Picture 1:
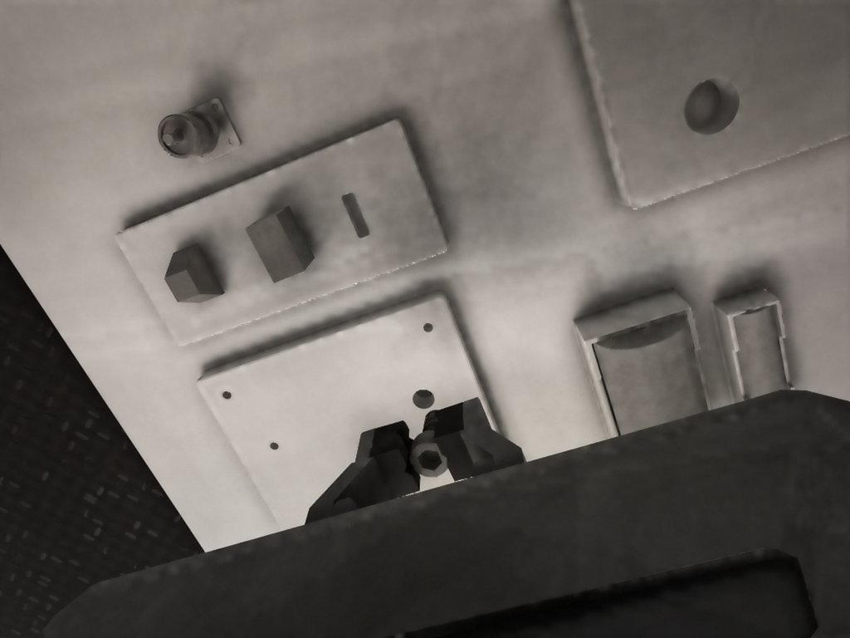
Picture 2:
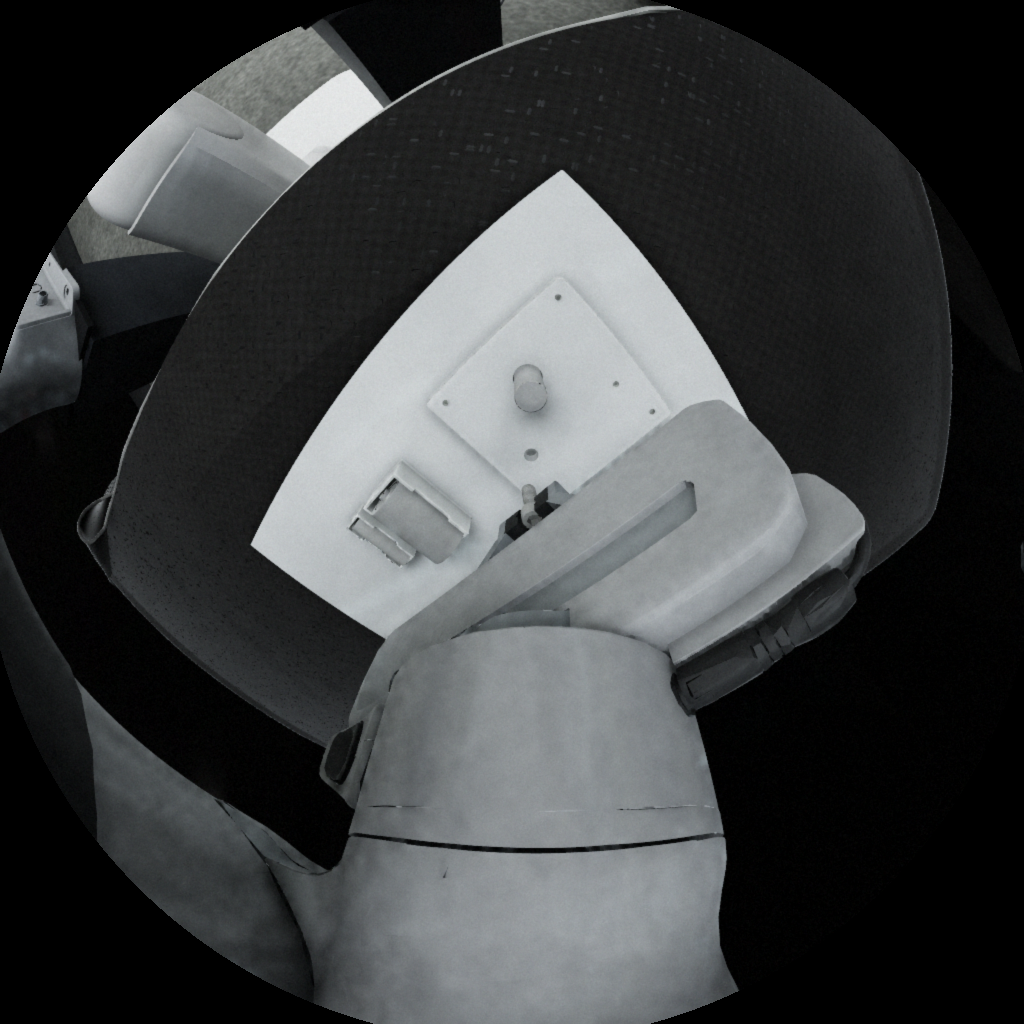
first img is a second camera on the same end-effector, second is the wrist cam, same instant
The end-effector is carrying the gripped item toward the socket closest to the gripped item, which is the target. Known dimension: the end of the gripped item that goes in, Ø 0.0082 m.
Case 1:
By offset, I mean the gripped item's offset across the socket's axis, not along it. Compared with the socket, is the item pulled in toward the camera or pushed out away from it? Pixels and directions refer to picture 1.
Pulled in
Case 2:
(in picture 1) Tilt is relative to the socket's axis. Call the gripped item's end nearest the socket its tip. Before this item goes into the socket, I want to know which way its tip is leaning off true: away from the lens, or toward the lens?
Away from the lens
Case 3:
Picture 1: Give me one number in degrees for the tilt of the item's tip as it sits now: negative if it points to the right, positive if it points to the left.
-3°
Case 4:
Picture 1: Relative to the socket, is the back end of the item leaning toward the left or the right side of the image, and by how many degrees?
Toward the left side, 3 degrees
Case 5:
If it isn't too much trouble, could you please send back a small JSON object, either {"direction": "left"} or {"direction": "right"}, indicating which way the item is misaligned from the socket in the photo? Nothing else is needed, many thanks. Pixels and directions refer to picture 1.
{"direction": "right"}
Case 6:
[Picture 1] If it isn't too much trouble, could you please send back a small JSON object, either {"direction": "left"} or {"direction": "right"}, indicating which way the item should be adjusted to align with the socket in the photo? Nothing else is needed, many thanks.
{"direction": "left"}
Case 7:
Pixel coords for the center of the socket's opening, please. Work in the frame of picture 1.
[423, 399]
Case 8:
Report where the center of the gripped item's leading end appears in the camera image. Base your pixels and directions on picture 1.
[436, 419]
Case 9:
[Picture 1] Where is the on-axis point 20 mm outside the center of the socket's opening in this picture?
[420, 426]
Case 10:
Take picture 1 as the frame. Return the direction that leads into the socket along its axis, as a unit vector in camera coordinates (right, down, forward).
[0.05, -0.38, 0.92]
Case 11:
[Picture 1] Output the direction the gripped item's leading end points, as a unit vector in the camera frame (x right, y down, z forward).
[0.09, -0.29, 0.95]
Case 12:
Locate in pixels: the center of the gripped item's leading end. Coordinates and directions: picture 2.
[528, 489]
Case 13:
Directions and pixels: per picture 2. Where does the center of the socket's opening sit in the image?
[531, 455]
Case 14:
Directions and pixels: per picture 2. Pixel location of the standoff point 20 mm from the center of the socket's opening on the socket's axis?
[532, 469]
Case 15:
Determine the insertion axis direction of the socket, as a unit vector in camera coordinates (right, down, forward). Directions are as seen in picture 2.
[0.00, -0.55, 0.84]
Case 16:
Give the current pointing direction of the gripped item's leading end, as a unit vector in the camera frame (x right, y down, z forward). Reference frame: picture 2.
[-0.07, -0.61, 0.79]
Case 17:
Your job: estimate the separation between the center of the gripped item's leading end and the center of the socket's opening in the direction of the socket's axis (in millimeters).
27.5
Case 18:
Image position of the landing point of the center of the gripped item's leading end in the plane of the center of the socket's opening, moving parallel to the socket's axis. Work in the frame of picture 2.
[526, 468]
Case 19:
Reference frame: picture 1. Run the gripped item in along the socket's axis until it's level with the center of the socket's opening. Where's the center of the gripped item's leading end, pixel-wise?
[438, 382]
